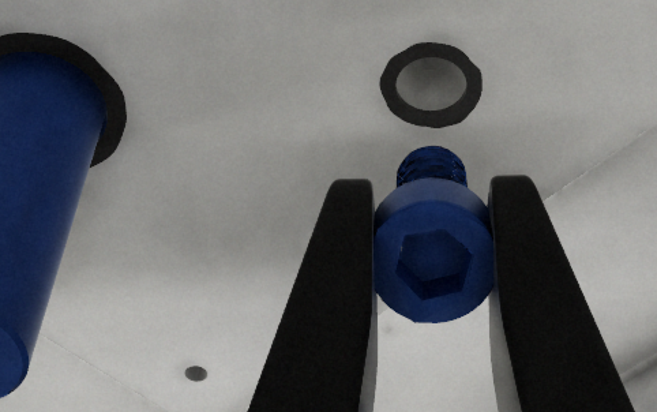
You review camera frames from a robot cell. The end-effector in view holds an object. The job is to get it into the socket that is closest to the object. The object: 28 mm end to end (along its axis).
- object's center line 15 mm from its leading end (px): [432, 219]
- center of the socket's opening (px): [431, 86]
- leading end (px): [431, 177]
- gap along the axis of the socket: 14.8 mm
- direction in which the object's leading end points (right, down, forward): [0.00, -0.28, 0.96]
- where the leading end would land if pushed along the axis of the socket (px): [430, 102]
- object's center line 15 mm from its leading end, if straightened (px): [433, 265]
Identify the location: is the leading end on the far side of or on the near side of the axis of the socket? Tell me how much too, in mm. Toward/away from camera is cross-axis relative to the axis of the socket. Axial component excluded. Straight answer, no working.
far side, 2.5 mm
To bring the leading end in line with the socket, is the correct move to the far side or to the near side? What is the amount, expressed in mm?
near side, 2.5 mm
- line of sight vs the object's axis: 17°
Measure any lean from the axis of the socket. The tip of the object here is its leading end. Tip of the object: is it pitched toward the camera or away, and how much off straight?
Away, 22°
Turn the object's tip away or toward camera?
toward
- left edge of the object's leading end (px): [396, 178]
